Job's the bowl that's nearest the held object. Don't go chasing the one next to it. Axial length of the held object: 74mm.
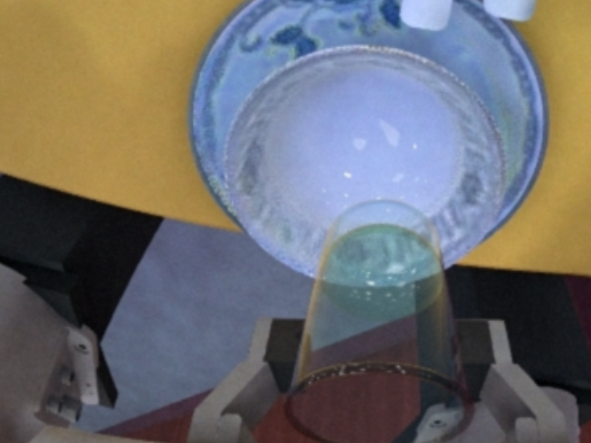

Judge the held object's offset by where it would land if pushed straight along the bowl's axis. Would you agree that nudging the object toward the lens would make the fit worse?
No

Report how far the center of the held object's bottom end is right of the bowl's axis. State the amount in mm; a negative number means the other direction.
8.2

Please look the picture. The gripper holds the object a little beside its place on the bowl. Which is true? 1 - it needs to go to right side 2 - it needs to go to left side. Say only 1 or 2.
2

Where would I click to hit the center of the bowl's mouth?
(363, 188)

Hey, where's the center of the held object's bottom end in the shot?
(382, 240)

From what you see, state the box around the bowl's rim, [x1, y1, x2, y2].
[228, 52, 501, 284]

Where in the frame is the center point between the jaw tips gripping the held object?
(380, 327)

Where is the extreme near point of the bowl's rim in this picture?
(368, 52)

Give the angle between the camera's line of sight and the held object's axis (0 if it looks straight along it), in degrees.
40

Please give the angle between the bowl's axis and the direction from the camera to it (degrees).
33

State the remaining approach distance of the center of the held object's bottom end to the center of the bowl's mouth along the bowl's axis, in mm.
18.8 mm

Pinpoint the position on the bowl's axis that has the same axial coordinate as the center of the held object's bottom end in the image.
(361, 216)

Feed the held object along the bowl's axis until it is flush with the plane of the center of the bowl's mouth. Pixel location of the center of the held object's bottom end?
(383, 211)

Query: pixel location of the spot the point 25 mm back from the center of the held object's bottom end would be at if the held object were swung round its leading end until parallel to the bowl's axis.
(381, 289)
